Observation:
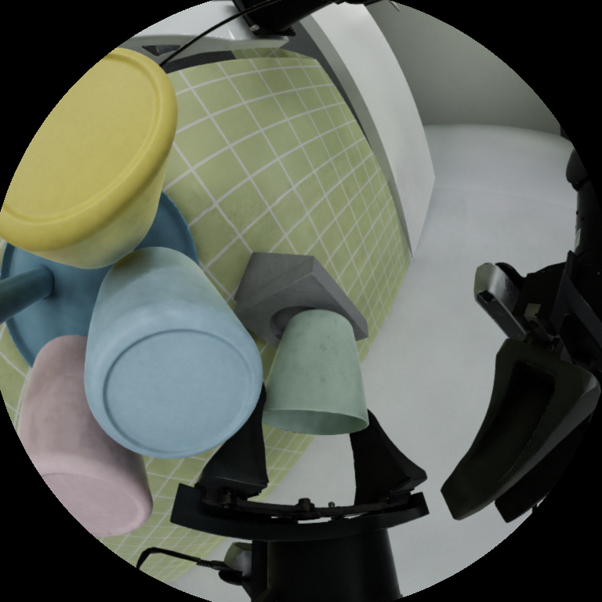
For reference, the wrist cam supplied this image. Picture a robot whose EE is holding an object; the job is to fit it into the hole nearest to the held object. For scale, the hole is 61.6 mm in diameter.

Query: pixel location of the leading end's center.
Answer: (319, 329)

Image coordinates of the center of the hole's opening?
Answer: (303, 329)

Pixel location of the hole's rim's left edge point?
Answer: (269, 325)

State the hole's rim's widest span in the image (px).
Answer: 68 px

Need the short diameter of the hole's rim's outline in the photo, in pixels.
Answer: 41 px

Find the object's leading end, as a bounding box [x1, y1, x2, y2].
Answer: [288, 307, 350, 346]

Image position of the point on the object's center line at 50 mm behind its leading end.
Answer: (315, 382)

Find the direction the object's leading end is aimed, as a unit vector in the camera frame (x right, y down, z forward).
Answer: [0.11, -0.71, 0.70]

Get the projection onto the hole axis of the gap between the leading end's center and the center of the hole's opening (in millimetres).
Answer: 3.6 mm

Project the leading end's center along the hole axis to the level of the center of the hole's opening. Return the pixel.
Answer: (319, 325)

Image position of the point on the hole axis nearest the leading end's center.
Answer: (302, 332)

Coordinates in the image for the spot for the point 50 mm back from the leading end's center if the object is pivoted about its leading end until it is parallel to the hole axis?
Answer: (316, 383)

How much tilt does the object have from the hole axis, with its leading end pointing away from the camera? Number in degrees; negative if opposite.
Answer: 1

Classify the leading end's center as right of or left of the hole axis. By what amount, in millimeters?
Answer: Right, 14.4 mm

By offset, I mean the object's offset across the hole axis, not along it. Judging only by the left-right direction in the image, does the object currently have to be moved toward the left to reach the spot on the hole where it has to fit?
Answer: Yes

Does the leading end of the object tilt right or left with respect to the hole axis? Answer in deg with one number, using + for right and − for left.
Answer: 0

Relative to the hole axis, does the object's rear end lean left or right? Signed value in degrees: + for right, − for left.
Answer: 0

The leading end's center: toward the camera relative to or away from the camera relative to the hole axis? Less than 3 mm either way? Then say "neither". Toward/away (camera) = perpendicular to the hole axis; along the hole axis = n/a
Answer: Toward

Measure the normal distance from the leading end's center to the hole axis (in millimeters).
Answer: 15.9 mm
